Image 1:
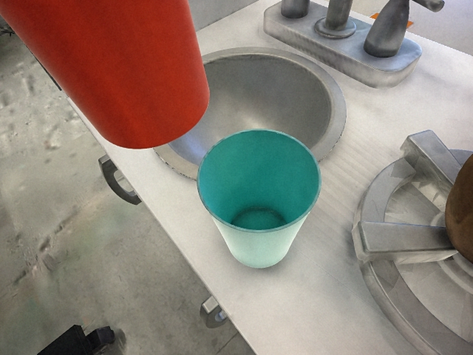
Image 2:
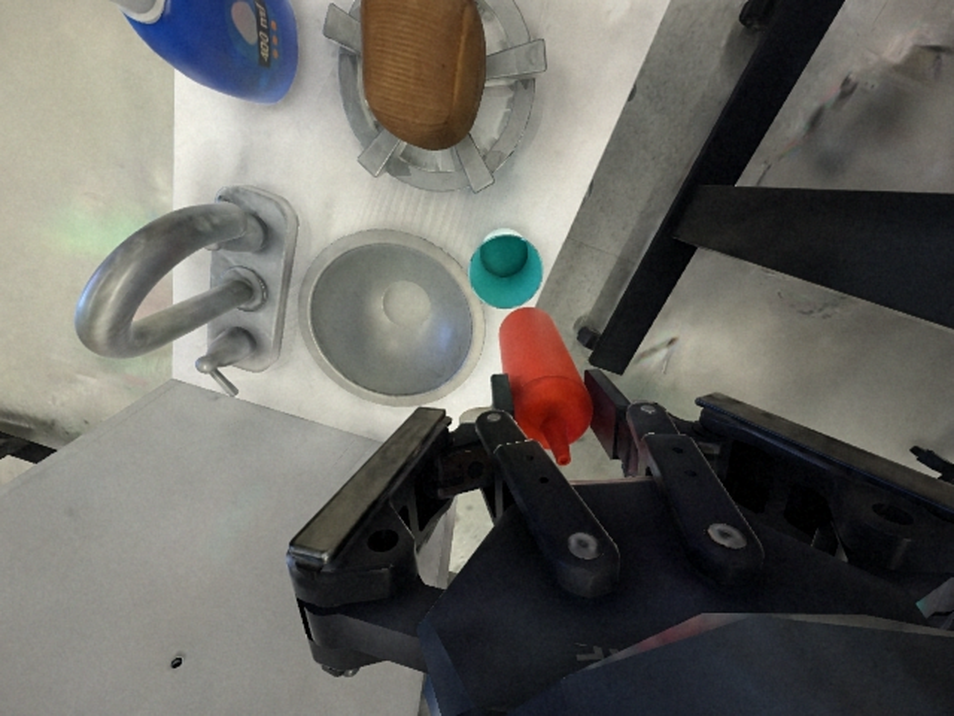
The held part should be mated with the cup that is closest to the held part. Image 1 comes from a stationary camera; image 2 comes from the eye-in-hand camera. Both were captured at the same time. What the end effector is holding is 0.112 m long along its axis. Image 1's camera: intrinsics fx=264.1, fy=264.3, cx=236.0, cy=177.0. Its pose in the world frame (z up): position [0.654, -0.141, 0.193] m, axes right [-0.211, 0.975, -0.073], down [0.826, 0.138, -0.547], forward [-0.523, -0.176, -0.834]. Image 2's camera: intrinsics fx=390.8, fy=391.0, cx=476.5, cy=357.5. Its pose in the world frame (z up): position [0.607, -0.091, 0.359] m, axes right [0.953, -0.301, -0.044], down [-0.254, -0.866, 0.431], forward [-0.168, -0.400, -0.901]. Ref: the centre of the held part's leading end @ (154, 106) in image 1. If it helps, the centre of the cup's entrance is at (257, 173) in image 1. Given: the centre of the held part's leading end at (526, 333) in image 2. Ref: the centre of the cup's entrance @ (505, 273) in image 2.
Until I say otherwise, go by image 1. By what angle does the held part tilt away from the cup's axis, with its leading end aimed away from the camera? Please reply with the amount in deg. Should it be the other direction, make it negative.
+1
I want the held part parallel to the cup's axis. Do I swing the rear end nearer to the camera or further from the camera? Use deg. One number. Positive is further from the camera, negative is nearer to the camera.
+1
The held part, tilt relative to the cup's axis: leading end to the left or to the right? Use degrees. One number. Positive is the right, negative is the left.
+2
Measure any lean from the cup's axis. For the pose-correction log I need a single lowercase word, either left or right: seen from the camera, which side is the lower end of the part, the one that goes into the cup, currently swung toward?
right
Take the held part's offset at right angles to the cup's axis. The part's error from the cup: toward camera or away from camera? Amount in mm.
Away from camera, 9 mm.
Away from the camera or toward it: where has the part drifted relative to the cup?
Away from it
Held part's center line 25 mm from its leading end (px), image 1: (111, 20)
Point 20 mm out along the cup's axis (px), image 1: (257, 140)
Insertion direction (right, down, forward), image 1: [0.07, 0.55, 0.83]
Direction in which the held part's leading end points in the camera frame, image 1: [0.11, 0.52, 0.85]
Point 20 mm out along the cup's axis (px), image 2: (506, 281)
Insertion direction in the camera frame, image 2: [0.04, -0.43, 0.90]
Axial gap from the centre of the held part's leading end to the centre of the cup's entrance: 34 mm
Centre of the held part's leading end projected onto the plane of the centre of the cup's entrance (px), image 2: (523, 314)
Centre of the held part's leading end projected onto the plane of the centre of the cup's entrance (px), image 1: (182, 171)
